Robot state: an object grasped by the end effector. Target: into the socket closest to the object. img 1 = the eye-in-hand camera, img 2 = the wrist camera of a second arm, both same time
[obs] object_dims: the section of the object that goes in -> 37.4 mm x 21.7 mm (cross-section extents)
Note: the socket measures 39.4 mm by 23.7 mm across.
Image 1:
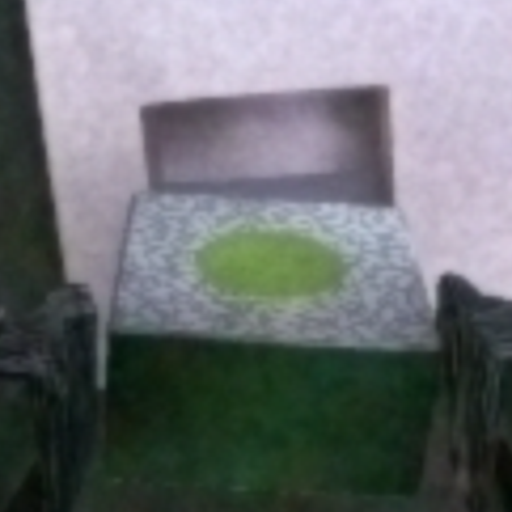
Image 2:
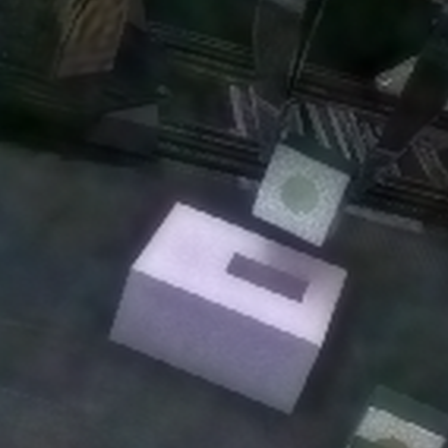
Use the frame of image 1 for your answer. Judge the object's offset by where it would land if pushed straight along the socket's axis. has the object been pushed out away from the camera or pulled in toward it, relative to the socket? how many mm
pushed out away from the camera, 3.5 mm
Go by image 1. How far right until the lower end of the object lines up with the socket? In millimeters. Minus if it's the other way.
1.6
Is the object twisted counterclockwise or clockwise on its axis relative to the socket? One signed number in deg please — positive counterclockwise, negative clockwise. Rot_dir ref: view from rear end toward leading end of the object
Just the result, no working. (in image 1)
-9
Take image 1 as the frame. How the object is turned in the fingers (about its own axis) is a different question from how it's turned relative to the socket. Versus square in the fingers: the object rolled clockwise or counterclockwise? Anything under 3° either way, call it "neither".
Clockwise
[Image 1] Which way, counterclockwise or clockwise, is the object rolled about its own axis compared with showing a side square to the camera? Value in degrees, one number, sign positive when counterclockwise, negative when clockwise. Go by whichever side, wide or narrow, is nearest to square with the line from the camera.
-6
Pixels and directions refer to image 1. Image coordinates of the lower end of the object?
(262, 265)
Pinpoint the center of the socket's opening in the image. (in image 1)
(269, 163)
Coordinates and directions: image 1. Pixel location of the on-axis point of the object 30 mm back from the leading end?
(265, 383)
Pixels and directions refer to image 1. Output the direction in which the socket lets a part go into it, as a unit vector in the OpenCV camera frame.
[-0.03, -0.32, 0.95]
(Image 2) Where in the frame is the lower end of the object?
(292, 224)
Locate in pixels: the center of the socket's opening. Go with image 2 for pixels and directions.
(267, 277)
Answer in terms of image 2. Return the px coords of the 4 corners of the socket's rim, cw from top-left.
(235, 252), (309, 282), (300, 303), (224, 272)
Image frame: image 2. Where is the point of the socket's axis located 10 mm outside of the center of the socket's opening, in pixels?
(274, 260)
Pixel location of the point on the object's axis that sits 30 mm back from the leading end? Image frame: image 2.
(315, 168)
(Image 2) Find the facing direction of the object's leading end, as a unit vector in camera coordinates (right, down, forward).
[-0.28, 0.79, 0.55]
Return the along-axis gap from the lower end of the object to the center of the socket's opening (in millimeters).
29.0 mm
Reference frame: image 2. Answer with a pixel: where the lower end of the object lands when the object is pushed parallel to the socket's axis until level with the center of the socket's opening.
(271, 275)
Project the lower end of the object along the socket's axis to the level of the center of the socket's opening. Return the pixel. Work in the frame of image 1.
(260, 183)
